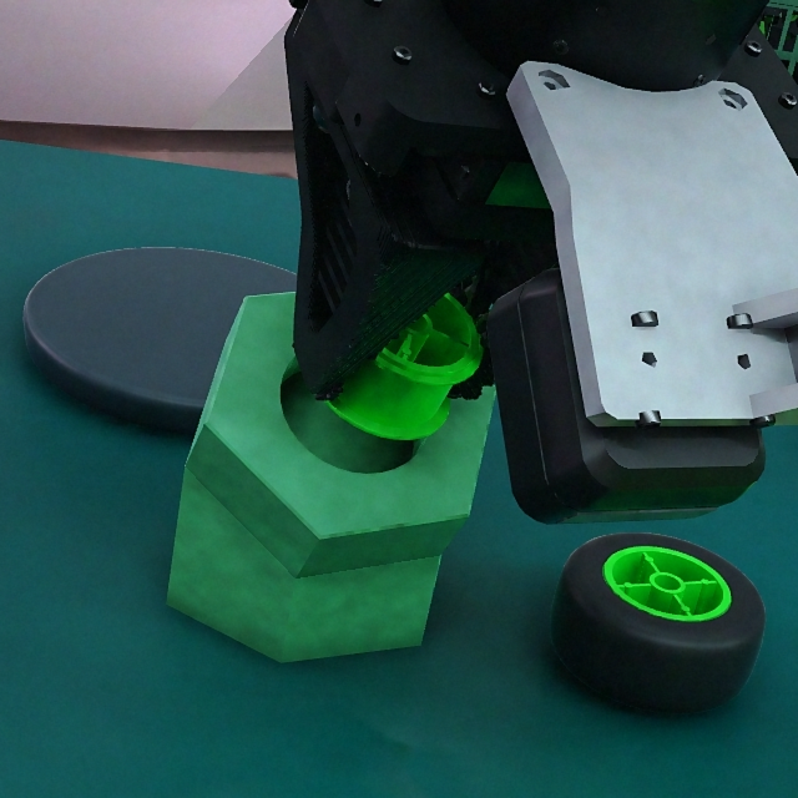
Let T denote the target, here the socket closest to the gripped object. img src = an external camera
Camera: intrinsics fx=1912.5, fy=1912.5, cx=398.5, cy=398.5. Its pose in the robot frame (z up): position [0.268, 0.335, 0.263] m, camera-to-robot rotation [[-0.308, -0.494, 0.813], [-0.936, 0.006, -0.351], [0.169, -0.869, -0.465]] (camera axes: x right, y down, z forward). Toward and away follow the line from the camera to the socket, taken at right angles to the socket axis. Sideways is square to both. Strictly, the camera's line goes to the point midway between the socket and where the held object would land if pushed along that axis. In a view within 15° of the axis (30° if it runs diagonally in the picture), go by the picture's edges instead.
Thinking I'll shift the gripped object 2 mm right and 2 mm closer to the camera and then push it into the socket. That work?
Not yet. That move goes the wrong way. Tilt the gripped object's tail end 15° closer to the camera, pivoting on its leading end. Move the gripped object 2 mm left and 2 mm closer to the camera. Then push it straight in.
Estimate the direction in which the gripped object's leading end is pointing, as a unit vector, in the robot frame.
[0.31, 0.14, -0.94]
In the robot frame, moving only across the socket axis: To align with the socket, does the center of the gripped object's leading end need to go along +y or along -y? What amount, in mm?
+y, 3 mm
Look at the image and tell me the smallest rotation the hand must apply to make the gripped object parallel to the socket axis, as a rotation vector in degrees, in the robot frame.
[-7, -12, -4]
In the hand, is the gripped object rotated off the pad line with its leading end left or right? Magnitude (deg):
left, 1°
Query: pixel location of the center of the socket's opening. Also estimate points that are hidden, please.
[356, 403]
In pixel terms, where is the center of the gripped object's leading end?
[376, 386]
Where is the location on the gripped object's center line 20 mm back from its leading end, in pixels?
[411, 325]
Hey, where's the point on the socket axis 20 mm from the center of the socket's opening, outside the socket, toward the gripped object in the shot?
[382, 358]
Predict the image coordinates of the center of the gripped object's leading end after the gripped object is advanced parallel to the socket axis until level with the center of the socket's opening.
[366, 402]
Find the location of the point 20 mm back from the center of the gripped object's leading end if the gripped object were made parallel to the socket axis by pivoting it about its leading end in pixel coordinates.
[403, 340]
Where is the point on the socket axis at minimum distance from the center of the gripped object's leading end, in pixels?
[365, 387]
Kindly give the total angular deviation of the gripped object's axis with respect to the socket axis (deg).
15°
